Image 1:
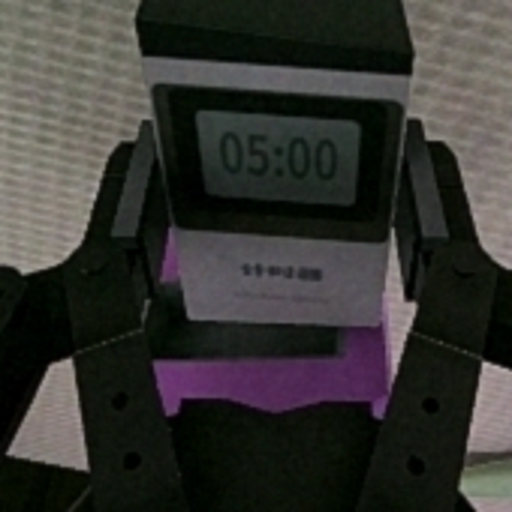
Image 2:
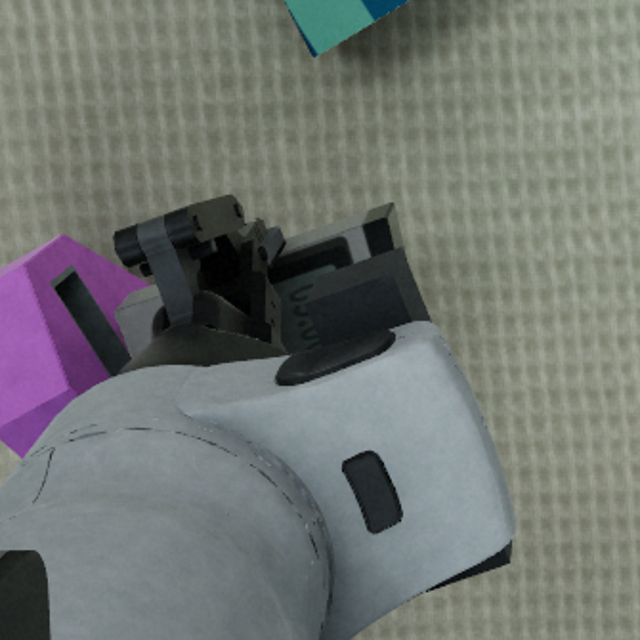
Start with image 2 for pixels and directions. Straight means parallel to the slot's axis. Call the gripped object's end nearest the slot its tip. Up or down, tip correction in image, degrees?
Down 12°
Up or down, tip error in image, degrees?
Up 12°
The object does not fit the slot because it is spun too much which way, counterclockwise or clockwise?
counterclockwise
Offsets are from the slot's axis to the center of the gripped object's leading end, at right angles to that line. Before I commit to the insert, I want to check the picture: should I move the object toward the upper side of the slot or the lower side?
Move it toward the upper side in the picture.
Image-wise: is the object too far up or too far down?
Too far down
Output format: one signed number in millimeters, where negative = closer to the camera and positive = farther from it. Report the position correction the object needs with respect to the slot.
-6.1
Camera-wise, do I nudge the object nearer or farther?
nearer
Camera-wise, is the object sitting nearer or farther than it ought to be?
farther
